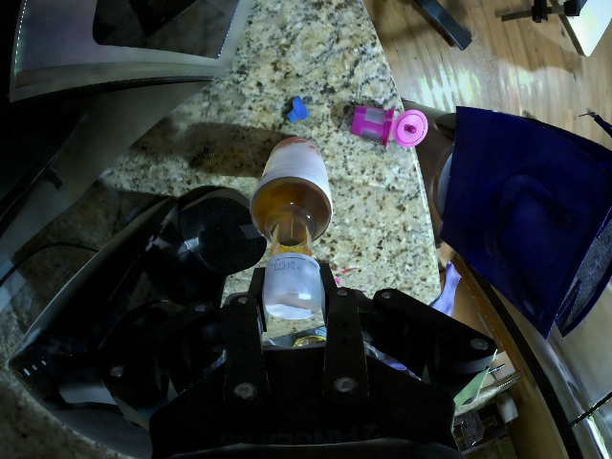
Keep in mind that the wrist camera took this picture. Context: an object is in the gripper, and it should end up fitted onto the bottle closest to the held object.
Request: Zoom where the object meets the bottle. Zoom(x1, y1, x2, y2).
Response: zoom(240, 210, 360, 330)
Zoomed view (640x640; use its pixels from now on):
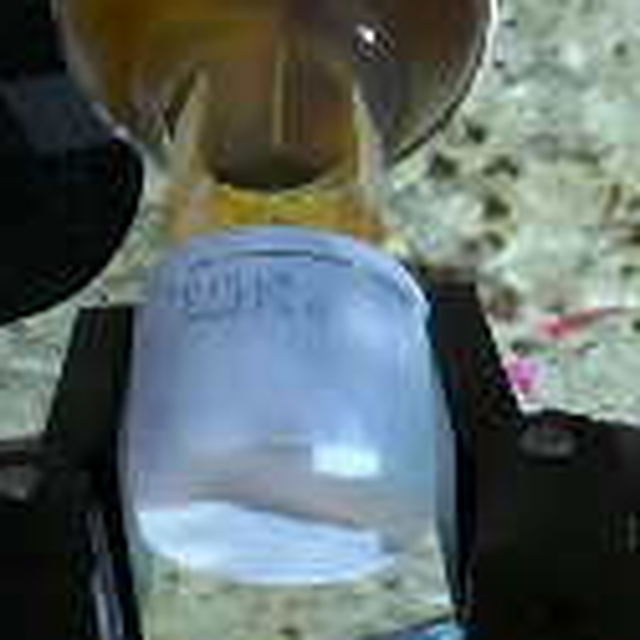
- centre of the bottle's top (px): [272, 237]
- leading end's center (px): [281, 316]
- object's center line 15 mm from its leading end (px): [278, 439]
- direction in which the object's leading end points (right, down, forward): [-0.01, -0.72, 0.69]
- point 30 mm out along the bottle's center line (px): [262, 418]
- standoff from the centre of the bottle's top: 15.9 mm
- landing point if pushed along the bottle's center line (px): [285, 227]

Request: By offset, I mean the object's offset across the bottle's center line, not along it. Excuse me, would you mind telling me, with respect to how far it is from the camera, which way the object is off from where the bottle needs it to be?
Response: Too near the camera

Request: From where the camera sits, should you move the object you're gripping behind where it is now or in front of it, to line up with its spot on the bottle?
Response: Behind

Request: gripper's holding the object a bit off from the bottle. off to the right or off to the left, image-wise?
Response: to the right

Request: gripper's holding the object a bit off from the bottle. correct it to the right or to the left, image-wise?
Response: to the left

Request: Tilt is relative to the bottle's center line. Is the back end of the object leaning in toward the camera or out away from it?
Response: away

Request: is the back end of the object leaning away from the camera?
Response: yes
